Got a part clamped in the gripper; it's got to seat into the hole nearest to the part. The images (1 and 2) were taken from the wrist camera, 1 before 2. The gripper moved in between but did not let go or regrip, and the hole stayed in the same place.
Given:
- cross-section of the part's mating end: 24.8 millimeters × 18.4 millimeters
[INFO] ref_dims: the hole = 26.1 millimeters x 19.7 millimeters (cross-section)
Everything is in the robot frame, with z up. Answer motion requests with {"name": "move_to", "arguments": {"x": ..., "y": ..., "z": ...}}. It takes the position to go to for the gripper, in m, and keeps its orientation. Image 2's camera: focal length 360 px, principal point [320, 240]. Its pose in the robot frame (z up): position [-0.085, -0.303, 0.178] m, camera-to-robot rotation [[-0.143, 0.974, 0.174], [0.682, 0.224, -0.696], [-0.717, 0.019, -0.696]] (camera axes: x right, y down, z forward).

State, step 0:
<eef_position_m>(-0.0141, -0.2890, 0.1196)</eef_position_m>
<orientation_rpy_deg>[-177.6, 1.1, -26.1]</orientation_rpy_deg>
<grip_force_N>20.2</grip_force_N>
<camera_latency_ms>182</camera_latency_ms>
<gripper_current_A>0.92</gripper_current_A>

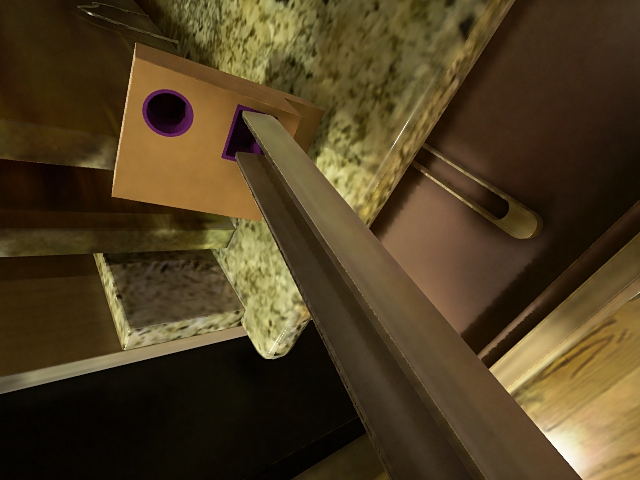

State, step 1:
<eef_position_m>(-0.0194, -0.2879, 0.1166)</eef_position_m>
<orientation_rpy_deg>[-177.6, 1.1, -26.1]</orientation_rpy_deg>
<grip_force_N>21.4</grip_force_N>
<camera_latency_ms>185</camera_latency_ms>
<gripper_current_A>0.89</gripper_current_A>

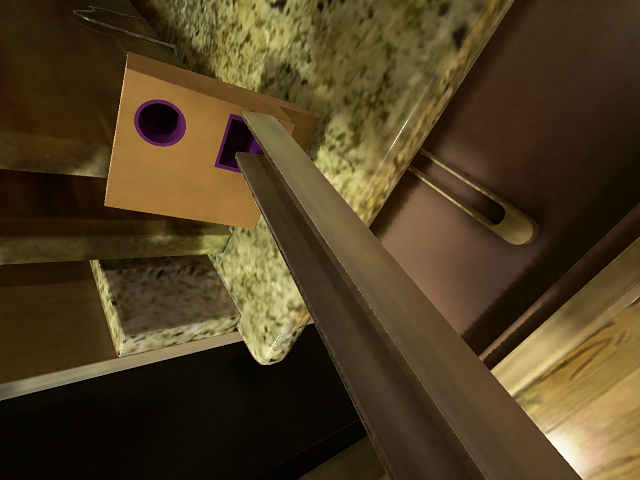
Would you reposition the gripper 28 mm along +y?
{"name": "move_to", "arguments": {"x": -0.0194, "y": -0.2599, "z": 0.1166}}
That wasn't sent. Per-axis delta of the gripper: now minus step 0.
(-0.0053, 0.0011, -0.0030)
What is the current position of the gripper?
(-0.0194, -0.2879, 0.1166)
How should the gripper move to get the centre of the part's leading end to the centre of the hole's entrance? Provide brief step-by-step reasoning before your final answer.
Now at (-0.0194, -0.2879, 0.1166)
Move by (0.0062, -0.0076, 0.0010)
x: -0.0194 + 0.0062 = -0.0132
y: -0.2879 - 0.0076 = -0.2955
z: 0.1166 + 0.0010 = 0.1176
Answer: {"name": "move_to", "arguments": {"x": -0.0132, "y": -0.2955, "z": 0.1176}}
